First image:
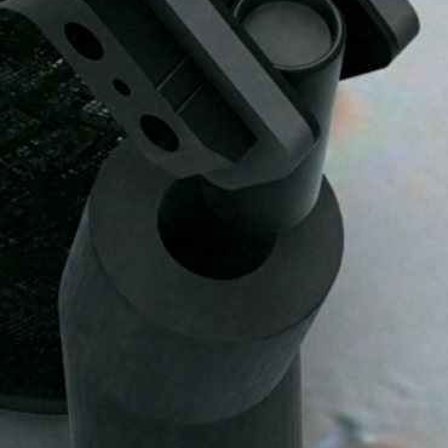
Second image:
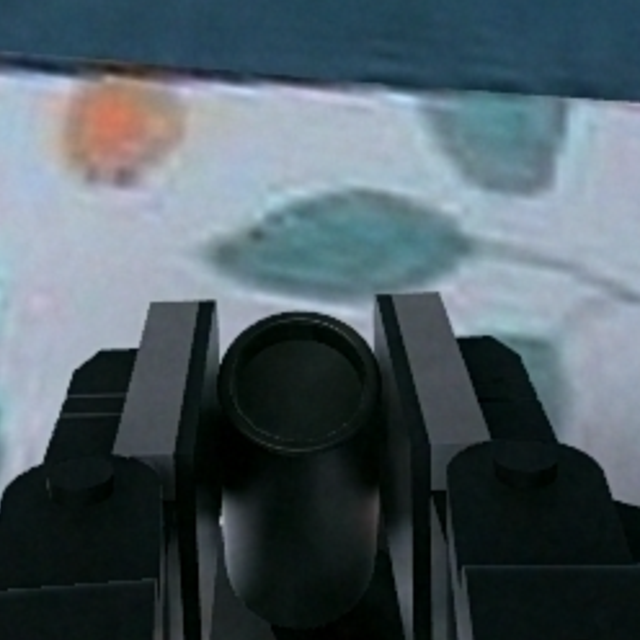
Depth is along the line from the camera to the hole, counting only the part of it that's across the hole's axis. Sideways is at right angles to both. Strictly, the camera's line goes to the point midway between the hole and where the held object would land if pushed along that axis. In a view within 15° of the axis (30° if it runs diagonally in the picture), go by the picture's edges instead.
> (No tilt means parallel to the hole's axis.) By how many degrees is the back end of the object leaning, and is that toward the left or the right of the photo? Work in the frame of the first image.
8°, toward the left.
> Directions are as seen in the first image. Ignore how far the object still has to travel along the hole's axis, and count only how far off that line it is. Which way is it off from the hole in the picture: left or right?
Right
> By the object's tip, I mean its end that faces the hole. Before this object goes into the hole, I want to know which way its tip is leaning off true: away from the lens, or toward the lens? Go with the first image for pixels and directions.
Toward the lens
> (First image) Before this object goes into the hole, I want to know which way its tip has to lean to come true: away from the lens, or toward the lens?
Away from the lens
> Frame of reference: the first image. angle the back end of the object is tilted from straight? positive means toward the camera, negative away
-3°
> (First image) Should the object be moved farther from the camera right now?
No
